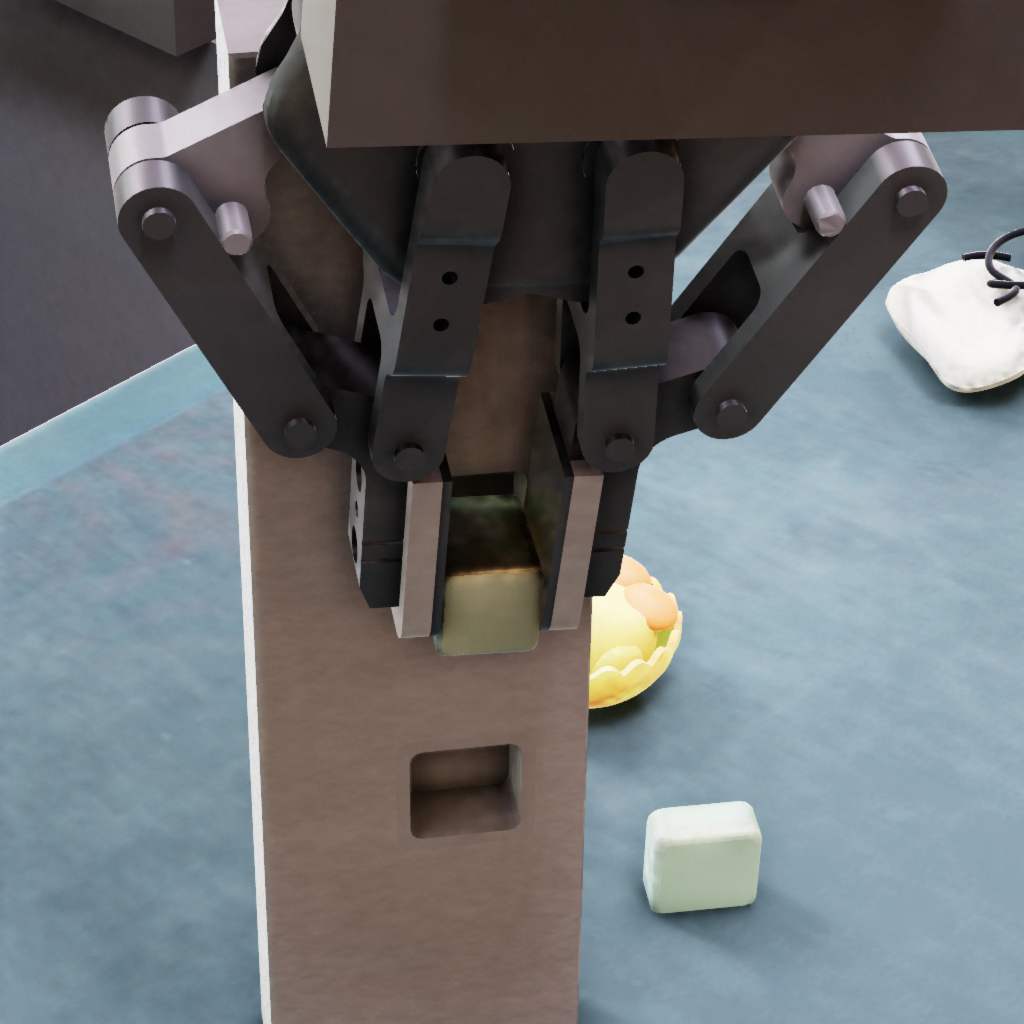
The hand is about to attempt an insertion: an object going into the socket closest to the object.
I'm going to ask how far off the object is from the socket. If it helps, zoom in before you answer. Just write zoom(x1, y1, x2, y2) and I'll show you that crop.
zoom(330, 410, 560, 640)
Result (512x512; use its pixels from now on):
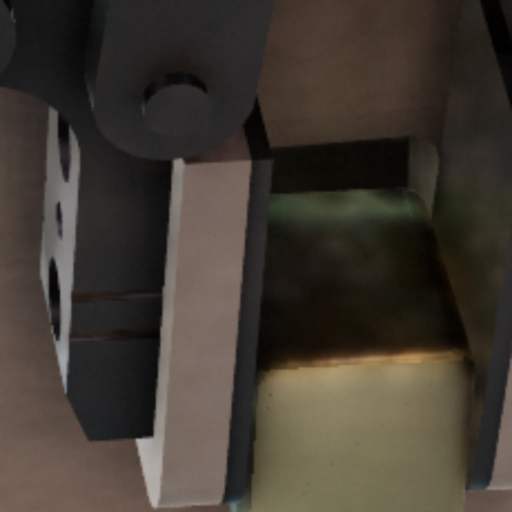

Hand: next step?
Twist the object 3 degrees counterclockwise, as seen from its rear end. Then slide it straight in.

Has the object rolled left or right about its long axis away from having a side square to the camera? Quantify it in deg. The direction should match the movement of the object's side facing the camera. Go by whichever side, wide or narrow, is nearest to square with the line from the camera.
16 degrees right

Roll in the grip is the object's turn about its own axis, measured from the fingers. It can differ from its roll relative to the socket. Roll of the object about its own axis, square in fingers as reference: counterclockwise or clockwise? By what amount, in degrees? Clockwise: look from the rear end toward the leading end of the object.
1 degree counterclockwise
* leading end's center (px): [307, 280]
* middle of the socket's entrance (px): [305, 254]
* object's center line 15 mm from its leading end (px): [339, 393]
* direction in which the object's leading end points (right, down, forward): [-0.18, -0.58, 0.80]
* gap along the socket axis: 2.8 mm
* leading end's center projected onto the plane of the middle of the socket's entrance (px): [301, 259]
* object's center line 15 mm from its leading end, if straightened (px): [337, 391]
